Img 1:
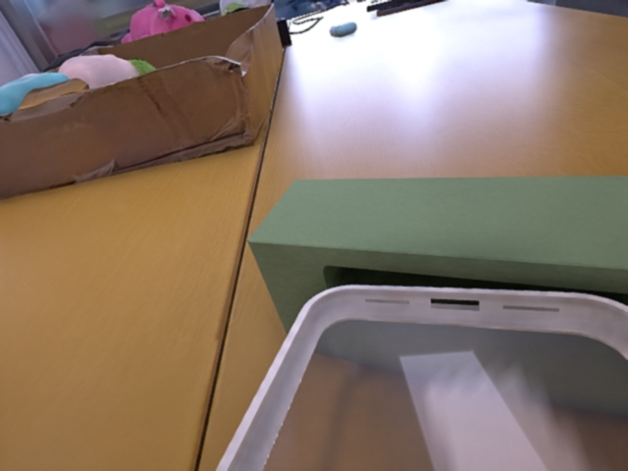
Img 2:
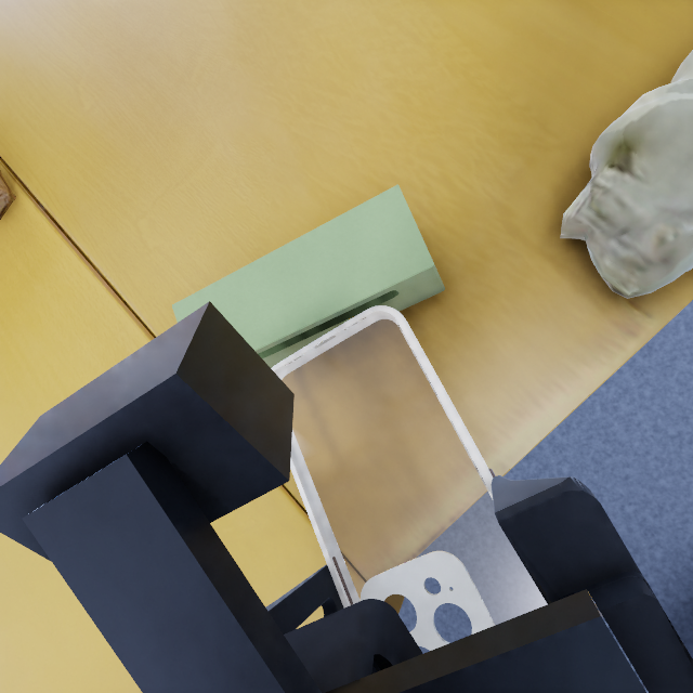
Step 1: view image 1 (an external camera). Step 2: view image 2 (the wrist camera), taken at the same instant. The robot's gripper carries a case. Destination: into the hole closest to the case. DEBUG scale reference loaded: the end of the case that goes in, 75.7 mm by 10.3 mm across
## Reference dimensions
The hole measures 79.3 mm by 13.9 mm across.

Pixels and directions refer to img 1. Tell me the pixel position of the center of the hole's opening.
(457, 296)

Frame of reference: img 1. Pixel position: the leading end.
(453, 299)

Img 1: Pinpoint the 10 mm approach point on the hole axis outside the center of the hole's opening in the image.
(453, 324)

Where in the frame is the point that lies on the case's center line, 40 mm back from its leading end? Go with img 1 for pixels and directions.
(454, 444)

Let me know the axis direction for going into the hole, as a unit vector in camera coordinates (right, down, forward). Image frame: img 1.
[0.37, -0.61, 0.70]

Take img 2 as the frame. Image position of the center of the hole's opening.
(322, 327)

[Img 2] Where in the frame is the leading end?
(322, 338)

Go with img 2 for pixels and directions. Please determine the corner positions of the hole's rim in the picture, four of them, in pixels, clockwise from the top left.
(246, 359), (395, 289), (400, 294), (260, 360)

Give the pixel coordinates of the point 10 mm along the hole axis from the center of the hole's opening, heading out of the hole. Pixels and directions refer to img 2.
(329, 346)

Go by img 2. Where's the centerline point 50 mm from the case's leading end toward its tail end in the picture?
(368, 436)

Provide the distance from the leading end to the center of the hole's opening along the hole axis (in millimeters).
6 mm

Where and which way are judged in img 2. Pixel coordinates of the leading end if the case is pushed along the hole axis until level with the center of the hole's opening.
(318, 326)

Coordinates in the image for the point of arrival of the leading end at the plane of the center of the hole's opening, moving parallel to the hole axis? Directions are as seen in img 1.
(456, 283)

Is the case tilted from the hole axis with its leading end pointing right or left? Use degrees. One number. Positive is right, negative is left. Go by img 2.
-3.3

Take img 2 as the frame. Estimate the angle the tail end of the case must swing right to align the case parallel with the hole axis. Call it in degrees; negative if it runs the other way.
-3.3

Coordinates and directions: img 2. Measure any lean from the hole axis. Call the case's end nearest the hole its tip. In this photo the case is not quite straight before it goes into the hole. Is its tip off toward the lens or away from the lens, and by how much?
Away from the lens, 11.3°

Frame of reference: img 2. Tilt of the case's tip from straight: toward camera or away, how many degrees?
Away, 11.3°

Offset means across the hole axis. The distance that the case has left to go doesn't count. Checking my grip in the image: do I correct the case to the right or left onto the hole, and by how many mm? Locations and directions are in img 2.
Right, 2 mm

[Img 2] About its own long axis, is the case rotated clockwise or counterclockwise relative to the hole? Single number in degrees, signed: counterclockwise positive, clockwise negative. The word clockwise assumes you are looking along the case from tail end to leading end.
0.2

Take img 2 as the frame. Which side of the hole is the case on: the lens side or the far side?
the lens side

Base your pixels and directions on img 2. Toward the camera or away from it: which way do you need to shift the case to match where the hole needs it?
Away

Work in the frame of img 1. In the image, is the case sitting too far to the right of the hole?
No
